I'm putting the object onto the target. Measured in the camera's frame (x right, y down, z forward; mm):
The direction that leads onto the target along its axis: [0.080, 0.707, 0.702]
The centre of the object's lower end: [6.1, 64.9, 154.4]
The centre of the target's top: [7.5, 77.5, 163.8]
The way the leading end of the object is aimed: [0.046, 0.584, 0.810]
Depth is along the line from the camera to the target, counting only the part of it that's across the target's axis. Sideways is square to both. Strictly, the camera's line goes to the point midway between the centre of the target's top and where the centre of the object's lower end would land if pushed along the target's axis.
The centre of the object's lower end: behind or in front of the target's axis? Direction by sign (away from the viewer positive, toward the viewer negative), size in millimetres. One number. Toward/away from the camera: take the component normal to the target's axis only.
2.2
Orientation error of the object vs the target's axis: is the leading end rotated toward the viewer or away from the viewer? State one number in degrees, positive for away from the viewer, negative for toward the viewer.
10
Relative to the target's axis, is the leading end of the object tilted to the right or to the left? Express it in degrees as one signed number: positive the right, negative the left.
-1
